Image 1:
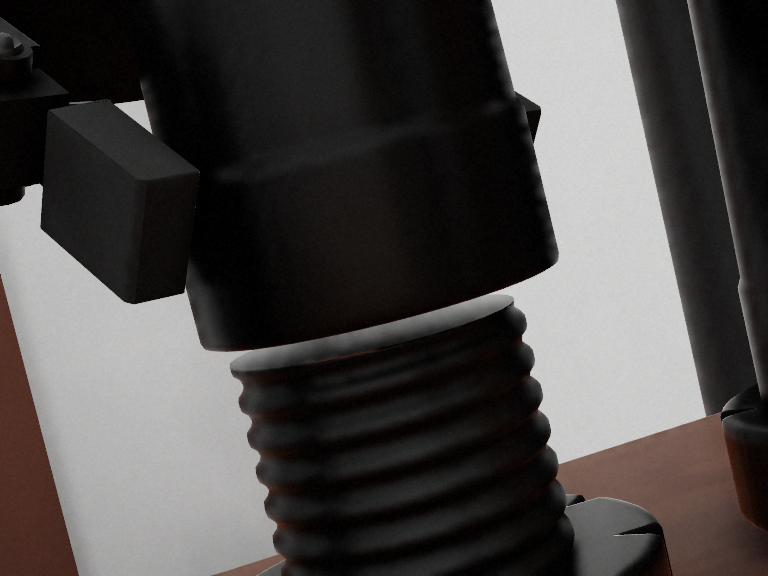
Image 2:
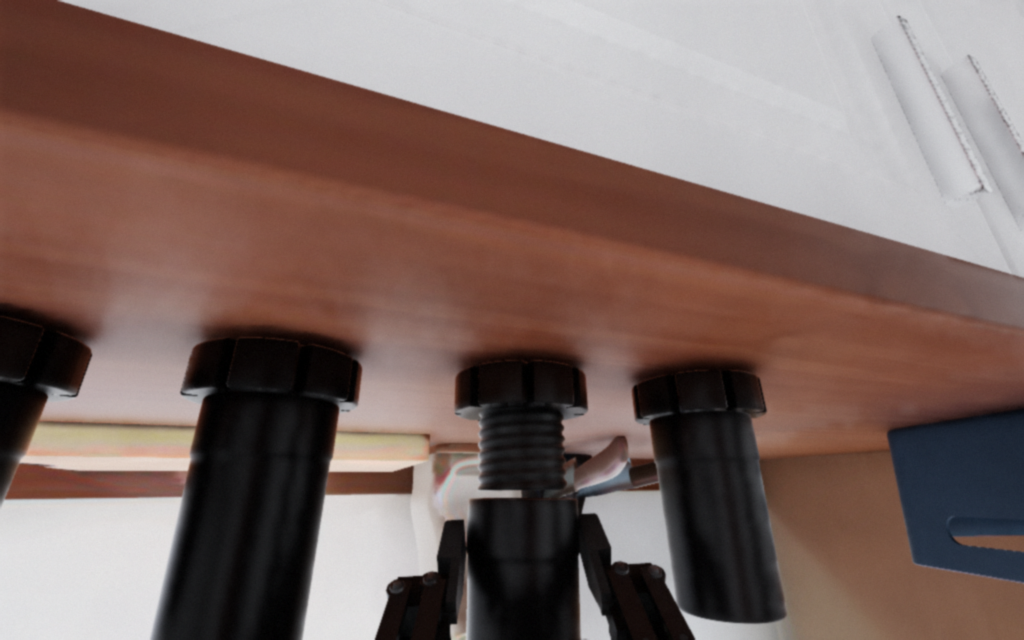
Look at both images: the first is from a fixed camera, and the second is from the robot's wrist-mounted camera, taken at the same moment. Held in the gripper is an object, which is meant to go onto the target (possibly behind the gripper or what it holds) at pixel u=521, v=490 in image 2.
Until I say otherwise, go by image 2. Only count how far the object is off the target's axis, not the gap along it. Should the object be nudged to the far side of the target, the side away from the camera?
No

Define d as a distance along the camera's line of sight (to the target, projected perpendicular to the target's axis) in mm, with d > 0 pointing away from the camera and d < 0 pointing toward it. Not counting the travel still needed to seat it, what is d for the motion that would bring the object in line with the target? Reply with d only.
-2.1
